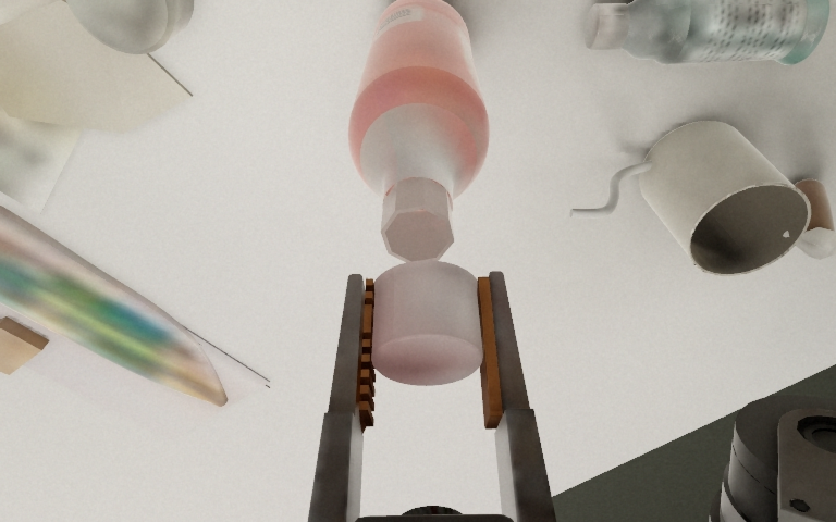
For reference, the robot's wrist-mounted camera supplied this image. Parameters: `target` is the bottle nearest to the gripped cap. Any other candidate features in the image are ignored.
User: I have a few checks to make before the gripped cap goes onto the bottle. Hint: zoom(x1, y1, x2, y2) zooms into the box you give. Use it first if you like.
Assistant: zoom(280, 110, 570, 400)
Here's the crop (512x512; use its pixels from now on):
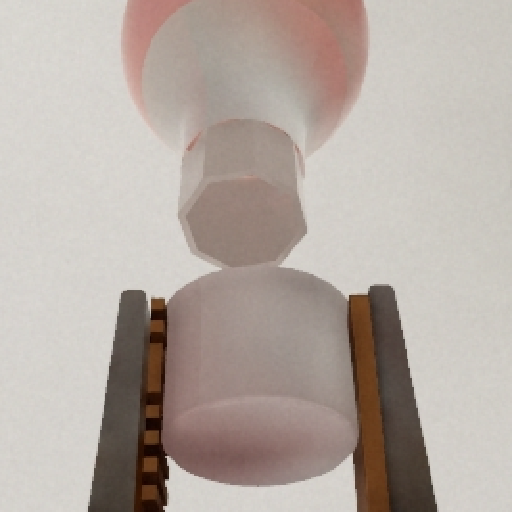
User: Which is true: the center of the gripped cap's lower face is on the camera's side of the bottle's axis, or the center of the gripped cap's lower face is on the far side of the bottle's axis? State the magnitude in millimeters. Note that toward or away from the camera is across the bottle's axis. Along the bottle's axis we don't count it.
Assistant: Far side, 2.1 mm
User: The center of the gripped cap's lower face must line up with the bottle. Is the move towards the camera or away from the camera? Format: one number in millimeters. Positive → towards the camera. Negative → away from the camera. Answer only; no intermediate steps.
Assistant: 2.1
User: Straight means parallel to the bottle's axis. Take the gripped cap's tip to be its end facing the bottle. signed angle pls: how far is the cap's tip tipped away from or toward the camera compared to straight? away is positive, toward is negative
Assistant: -14°
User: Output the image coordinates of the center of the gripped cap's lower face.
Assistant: (257,324)
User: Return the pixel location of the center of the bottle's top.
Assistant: (242,223)
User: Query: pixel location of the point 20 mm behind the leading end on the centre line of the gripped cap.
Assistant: (259,433)
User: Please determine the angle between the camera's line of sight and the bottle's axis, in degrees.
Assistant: 36°
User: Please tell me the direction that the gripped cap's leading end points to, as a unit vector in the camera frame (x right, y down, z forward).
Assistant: [-0.01, -0.79, 0.61]
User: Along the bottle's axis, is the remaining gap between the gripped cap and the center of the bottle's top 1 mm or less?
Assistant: No
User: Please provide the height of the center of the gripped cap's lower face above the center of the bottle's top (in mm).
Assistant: 25.8 mm
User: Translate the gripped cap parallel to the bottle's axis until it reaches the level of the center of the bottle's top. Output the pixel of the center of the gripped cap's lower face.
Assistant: (255,231)
